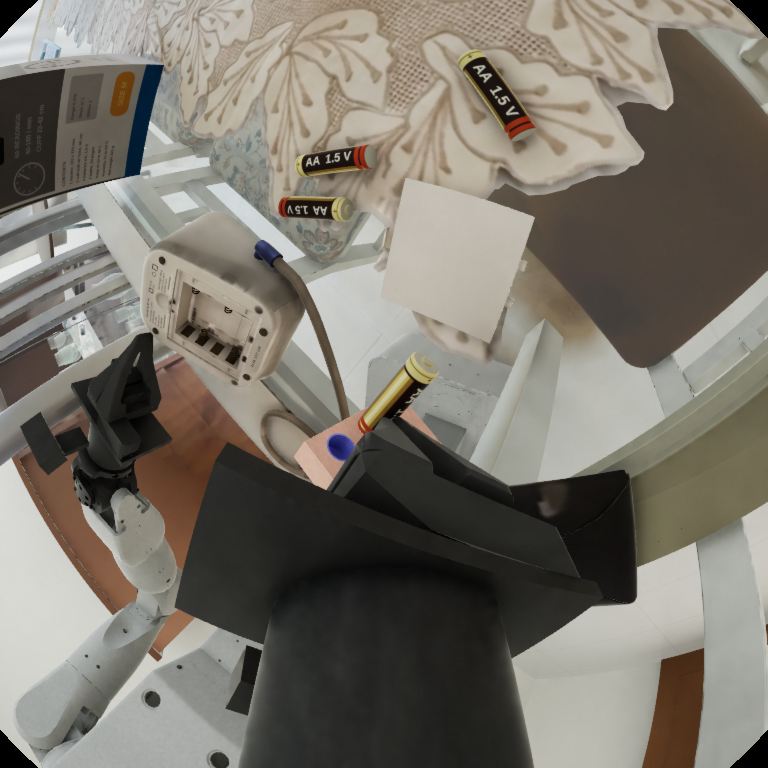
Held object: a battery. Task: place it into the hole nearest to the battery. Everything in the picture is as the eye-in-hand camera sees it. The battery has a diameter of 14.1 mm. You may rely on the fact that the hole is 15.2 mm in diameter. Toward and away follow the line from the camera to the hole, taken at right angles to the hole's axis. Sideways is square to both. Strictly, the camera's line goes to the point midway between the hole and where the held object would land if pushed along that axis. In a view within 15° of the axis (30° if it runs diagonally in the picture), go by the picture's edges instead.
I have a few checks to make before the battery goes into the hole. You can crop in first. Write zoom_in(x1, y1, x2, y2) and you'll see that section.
zoom_in(300, 360, 430, 490)
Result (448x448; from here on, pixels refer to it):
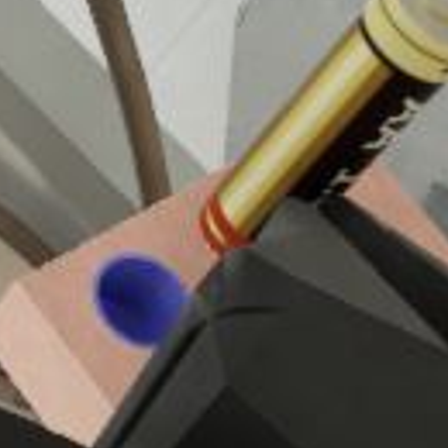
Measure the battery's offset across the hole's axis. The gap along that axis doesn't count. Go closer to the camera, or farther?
Closer.
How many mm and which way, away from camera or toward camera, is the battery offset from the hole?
3.9 mm away from the camera.
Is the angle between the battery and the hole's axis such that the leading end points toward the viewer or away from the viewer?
toward
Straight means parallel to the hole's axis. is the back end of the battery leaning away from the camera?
yes
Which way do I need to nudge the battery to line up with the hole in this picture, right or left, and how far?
Left, 4.1 mm
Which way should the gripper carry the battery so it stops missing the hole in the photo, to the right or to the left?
It should carry it to the left.
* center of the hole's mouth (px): (142, 300)
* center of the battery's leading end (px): (238, 236)
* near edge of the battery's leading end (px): (216, 260)
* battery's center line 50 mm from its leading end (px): (442, 2)
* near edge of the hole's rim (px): (115, 329)
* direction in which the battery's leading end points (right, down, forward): [-0.53, 0.65, 0.55]
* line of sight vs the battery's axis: 50 degrees
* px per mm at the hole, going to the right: 6.4
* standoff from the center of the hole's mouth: 22.0 mm
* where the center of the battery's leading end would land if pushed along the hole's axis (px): (175, 303)
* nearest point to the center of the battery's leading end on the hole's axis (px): (204, 231)
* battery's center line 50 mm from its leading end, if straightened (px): (431, 28)
